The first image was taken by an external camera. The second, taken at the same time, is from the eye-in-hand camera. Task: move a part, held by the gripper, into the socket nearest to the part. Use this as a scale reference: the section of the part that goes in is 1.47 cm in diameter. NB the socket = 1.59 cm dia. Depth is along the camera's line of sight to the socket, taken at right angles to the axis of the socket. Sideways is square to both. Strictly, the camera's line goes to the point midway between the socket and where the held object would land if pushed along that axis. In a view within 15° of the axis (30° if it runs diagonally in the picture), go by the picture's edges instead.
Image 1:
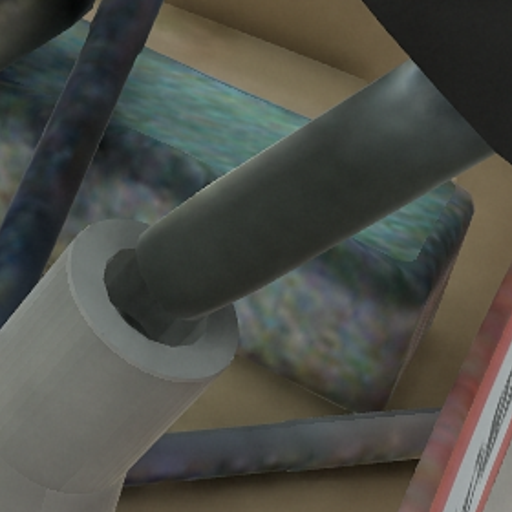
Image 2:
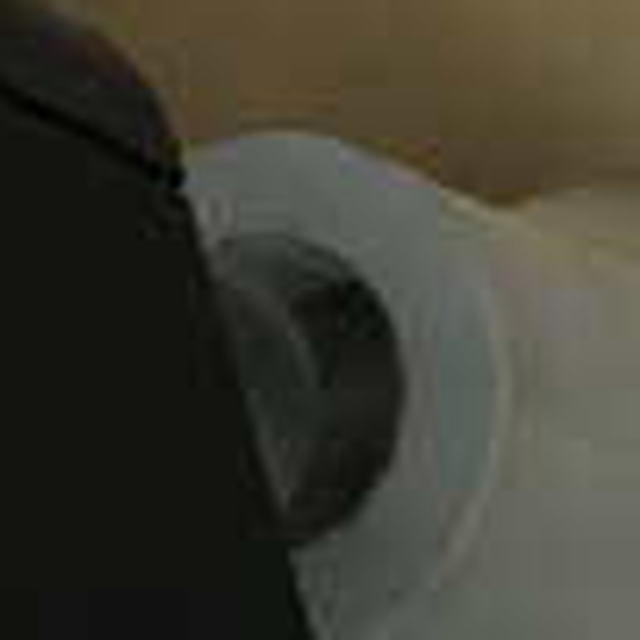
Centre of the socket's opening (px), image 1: x=156, y=296
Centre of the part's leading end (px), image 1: x=164, y=279
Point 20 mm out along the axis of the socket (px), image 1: x=240, y=202
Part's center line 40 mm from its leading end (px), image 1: x=407, y=132
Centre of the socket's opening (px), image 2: x=259, y=391
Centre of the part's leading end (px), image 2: x=235, y=425
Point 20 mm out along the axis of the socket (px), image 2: x=52, y=318
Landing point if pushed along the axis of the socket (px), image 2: x=251, y=431
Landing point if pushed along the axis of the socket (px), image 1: x=158, y=286
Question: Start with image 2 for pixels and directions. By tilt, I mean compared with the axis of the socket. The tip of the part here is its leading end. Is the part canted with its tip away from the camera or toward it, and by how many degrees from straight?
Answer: Tip toward the camera, 15°
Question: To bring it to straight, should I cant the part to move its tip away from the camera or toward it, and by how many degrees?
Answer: Tip away from the camera, 15°
